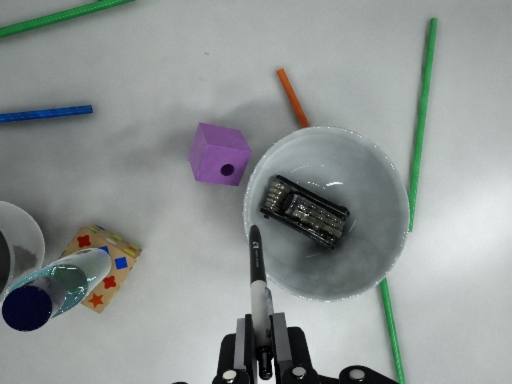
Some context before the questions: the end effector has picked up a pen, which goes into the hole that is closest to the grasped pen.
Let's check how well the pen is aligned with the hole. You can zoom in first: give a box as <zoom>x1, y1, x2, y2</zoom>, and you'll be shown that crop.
<zoom>150, 130, 290, 270</zoom>
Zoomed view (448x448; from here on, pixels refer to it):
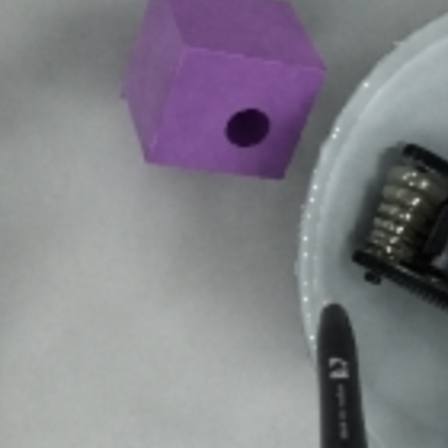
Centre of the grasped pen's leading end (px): (332, 302)
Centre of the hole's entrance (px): (247, 128)
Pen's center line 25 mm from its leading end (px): (336, 355)
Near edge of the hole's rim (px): (240, 111)
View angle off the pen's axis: 26°
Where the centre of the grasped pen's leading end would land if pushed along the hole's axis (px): (258, 135)
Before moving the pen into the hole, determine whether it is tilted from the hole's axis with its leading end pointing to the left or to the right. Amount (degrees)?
Right, 9°
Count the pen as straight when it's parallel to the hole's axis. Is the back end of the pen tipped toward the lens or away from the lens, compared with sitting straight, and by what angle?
Toward the lens, 22°
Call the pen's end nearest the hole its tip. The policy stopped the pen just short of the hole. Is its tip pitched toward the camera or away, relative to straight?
Its tip is pitched away from the camera.
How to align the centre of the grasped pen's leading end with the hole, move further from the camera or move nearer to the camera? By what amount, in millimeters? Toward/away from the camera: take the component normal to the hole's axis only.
Nearer, 3.7 mm
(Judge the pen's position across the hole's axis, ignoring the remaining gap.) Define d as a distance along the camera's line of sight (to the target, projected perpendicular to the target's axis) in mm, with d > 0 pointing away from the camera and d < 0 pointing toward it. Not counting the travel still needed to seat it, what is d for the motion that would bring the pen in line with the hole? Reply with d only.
-3.7
